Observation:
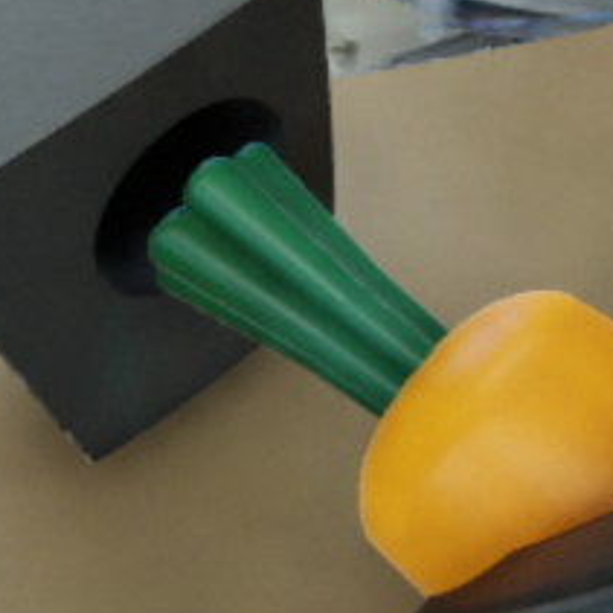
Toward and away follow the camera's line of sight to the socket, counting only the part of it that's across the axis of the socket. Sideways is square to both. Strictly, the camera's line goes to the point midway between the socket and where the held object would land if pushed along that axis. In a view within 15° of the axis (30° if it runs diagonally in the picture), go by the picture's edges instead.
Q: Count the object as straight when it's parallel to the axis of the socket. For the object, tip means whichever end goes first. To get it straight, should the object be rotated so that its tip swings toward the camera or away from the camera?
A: Away from the camera
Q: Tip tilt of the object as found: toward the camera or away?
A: As found, the tip is tilted 6° toward the camera.
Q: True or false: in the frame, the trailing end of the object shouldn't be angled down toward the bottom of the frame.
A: False
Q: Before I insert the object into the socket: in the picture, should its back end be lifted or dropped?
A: Dropped
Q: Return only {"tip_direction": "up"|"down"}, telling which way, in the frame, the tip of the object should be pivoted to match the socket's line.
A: {"tip_direction": "up"}
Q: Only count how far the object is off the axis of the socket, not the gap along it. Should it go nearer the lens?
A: No
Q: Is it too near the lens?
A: Yes
